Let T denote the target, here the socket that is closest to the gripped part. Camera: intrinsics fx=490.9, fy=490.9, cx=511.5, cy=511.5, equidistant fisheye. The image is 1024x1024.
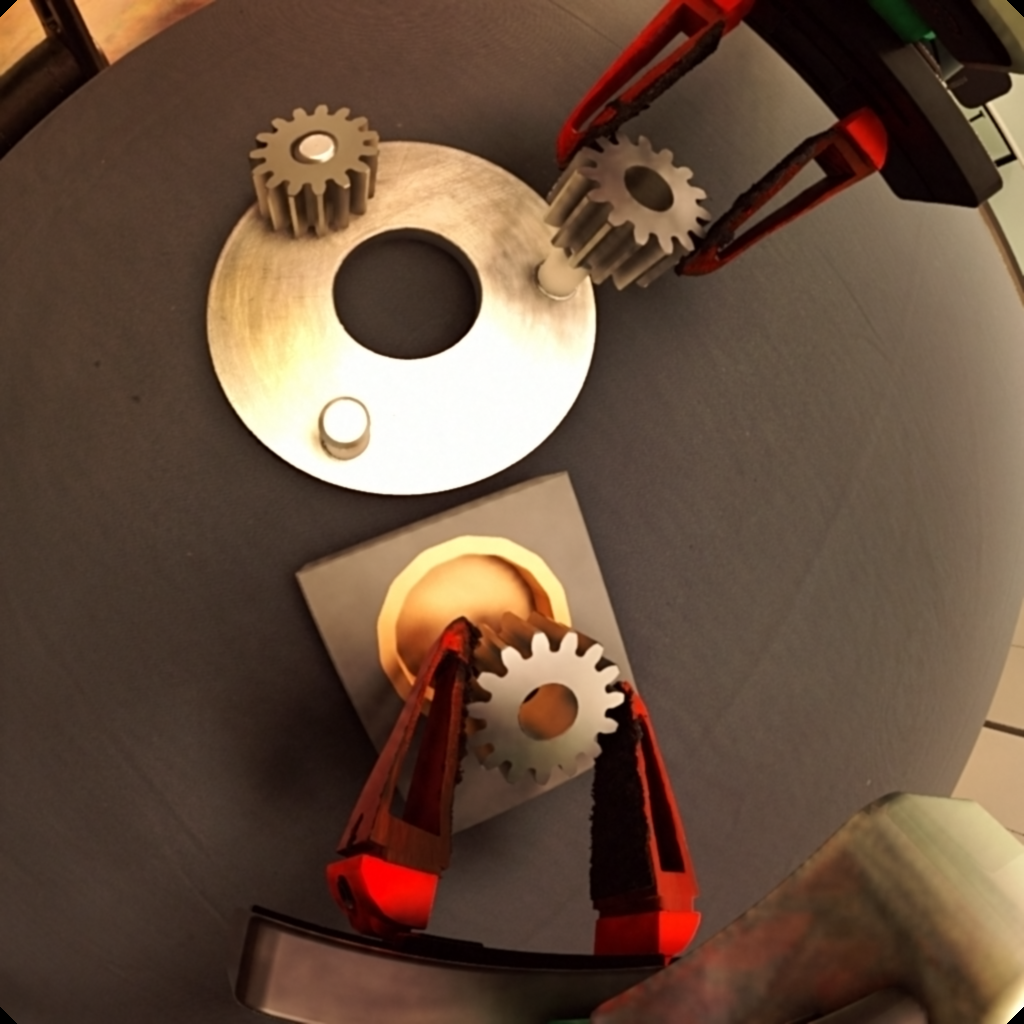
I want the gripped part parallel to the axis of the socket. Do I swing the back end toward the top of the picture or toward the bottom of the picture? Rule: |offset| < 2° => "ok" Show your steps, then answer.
Leading end at (516, 680)
20 mm back along its center line: (541, 705)
If it were straight, that would be at (541, 704)
The difference has a component of 0.5 px toward the bottom of the picture
At about 3.58 px/mm, that's 0.5 / 3.58 = 0.1 mm
Its back end leans asin(0.1 / 20) = 0° that way
Answer: ok
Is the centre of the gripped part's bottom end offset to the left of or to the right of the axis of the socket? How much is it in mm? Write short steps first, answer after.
Leading end at (516, 680), socket at (478, 635)
Gap along the axis ≈ 2.4 mm
Pushed straight in, it lands at (514, 678)
Its miss has a component of 35.8 px to the right
Scale that way ≈ 3.36 px/mm
Offset = 35.8 / 3.36 = 10.7 mm
Answer: 10.7 mm right
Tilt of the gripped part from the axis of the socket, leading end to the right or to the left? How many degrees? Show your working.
Leading end at (516, 680)
20 mm back along its center line: (541, 705)
If it were straight, that would be at (541, 704)
The difference has a component of 0.5 px to the right
At about 3.74 px/mm, that's 0.5 / 3.74 = 0.1 mm
Its back end leans asin(0.1 / 20) = 0° that way
Answer: 0°
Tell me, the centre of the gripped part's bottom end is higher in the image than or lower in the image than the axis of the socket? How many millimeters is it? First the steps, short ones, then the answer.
Leading end at (516, 680), socket at (478, 635)
Gap along the axis ≈ 2.4 mm
Pushed straight in, it lands at (514, 678)
Its miss has a component of 45.4 px toward the bottom of the picture
Scale that way ≈ 3.28 px/mm
Offset = 45.4 / 3.28 = 13.8 mm
Answer: 13.8 mm lower
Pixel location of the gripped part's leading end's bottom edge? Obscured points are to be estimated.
(516, 744)
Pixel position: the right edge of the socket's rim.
(556, 629)
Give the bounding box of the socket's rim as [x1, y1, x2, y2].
[394, 553, 554, 712]
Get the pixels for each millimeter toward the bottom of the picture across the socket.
3.4
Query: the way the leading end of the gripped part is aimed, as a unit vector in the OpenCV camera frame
[-0.30, 0.00, 0.95]
